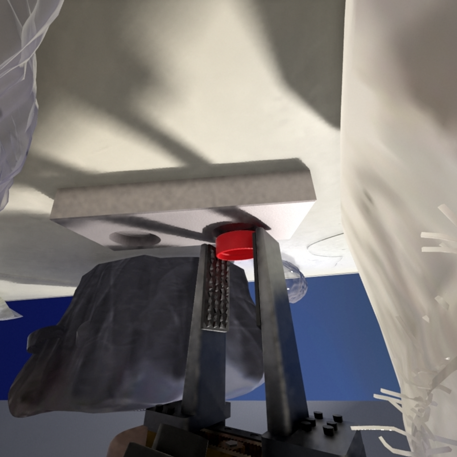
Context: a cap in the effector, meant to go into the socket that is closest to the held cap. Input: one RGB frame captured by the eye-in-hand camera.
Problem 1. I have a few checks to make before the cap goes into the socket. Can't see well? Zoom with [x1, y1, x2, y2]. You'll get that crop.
[170, 180, 280, 290]
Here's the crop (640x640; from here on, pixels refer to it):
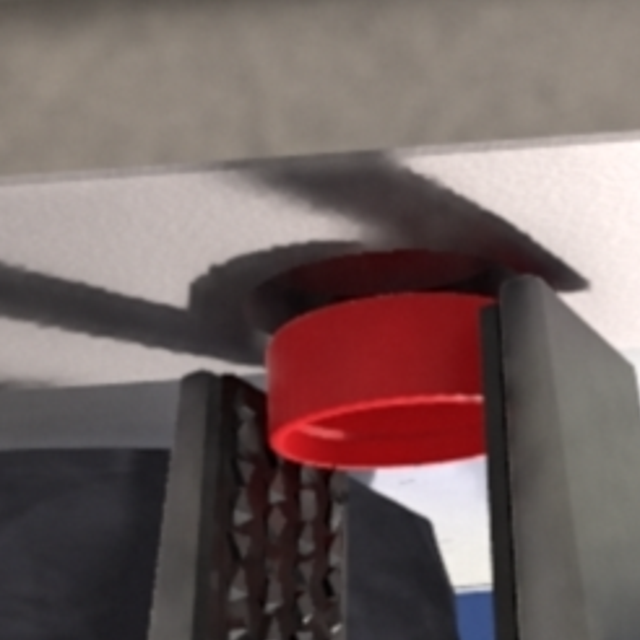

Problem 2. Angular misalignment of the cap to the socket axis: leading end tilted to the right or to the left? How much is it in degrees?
0°

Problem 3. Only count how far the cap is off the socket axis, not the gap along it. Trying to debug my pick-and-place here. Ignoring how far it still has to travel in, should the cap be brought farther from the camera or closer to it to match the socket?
Closer

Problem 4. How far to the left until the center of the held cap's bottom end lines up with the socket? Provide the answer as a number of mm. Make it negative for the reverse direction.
1.6

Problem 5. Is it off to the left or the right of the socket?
right
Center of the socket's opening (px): x=384, y=304
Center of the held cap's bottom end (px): x=401, y=337
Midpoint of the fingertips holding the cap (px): x=405, y=376
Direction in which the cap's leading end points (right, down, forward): [-0.06, -0.93, 0.36]
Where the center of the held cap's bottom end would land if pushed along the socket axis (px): x=399, y=313
